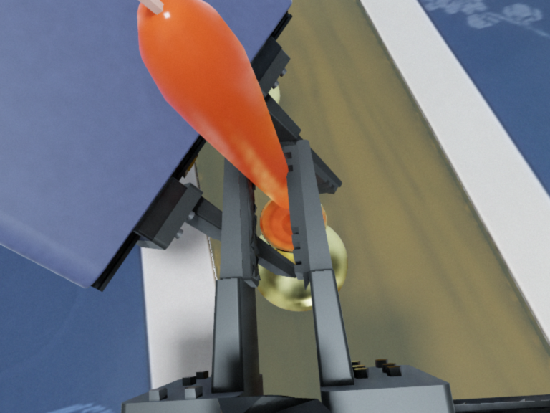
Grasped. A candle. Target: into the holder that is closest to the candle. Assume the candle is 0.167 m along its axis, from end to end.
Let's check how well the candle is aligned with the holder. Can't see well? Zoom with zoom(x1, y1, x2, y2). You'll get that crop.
zoom(220, 80, 400, 260)
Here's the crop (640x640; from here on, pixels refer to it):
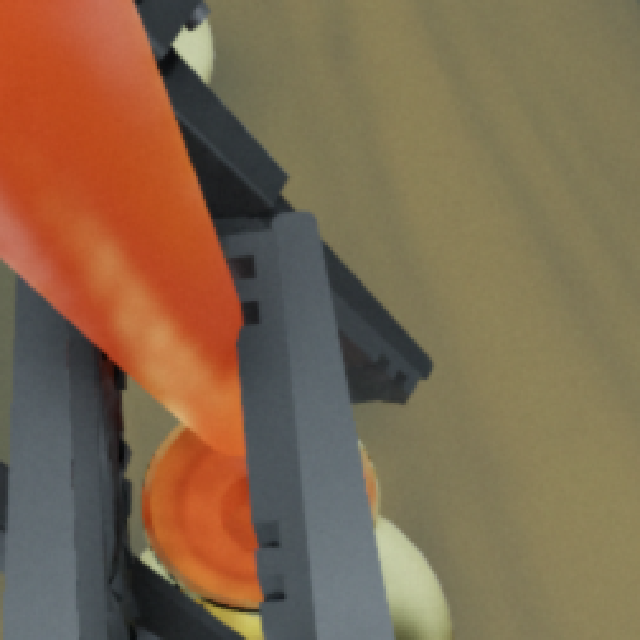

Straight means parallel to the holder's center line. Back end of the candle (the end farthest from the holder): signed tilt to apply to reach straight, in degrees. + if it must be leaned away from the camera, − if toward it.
23°

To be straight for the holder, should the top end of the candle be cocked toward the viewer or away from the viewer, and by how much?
Away from the viewer, 23°

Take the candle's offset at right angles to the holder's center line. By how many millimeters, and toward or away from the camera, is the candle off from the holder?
11 mm away from the camera.

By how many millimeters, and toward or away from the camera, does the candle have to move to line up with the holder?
11 mm toward the camera.

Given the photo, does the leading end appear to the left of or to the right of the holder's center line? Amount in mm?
1 mm left

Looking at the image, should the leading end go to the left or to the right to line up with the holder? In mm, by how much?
1 mm right
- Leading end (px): x=236, y=417
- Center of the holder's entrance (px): x=258, y=496
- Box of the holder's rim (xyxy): [154, 404, 364, 596]
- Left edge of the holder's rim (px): x=154, y=512
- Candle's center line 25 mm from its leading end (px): x=224, y=400
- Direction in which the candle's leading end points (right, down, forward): [0.09, 0.06, 0.99]
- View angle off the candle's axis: 6°
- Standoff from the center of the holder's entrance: 5 mm
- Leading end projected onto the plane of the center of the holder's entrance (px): x=238, y=431
